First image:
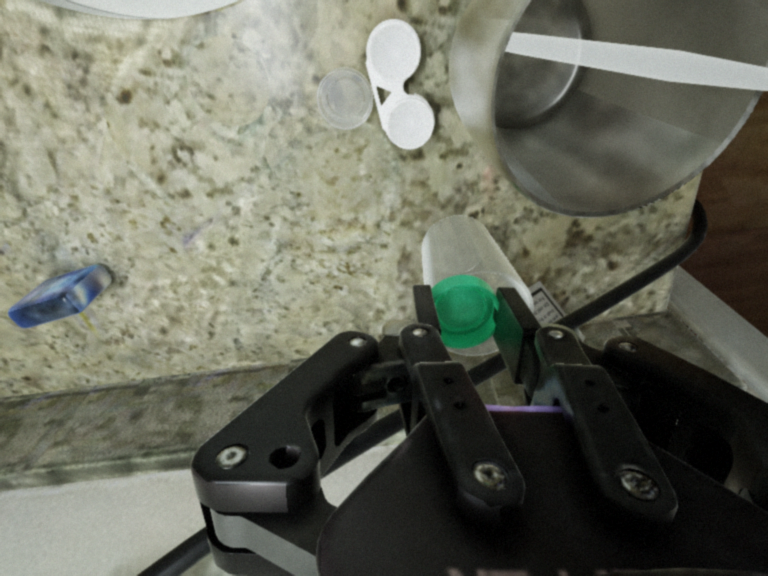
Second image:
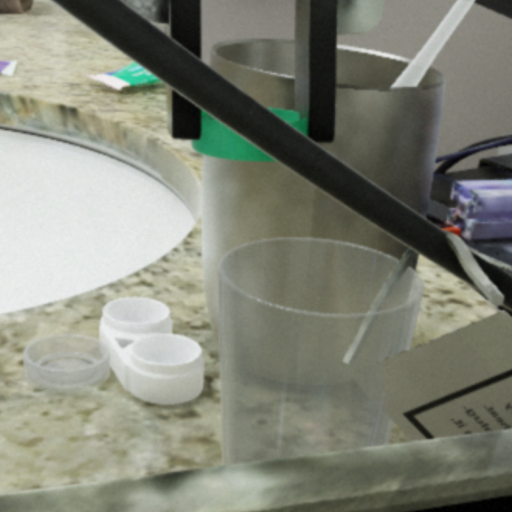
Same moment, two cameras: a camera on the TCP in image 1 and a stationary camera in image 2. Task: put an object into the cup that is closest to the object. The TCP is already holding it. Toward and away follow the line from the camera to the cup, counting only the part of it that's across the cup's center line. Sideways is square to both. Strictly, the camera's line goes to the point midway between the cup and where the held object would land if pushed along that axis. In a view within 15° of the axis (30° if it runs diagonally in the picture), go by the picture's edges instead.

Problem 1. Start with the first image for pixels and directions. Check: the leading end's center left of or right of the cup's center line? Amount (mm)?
left, 7.2 mm

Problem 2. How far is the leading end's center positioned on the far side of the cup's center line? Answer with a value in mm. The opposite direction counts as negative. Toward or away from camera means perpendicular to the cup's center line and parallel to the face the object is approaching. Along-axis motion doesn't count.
-27.9

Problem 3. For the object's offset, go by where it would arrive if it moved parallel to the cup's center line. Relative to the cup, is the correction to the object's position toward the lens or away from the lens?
Away from the lens

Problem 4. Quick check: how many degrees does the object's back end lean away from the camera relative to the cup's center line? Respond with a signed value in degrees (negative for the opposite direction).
-5.5
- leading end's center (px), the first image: x=459, y=306
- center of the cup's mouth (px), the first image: x=480, y=316
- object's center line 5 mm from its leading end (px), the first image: x=461, y=312
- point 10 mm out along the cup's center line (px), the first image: x=484, y=329
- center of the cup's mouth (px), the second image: x=322, y=272
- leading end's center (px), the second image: x=250, y=151
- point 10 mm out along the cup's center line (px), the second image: x=326, y=235
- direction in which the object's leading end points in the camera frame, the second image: [-0.06, 0.90, 0.43]
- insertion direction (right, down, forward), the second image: [-0.12, 0.86, 0.49]
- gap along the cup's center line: 23.9 mm
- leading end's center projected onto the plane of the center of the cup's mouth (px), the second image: x=245, y=238
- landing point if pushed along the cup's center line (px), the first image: x=451, y=276

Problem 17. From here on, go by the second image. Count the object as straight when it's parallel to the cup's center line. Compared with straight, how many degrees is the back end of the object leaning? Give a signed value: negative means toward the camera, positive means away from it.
+4.6°
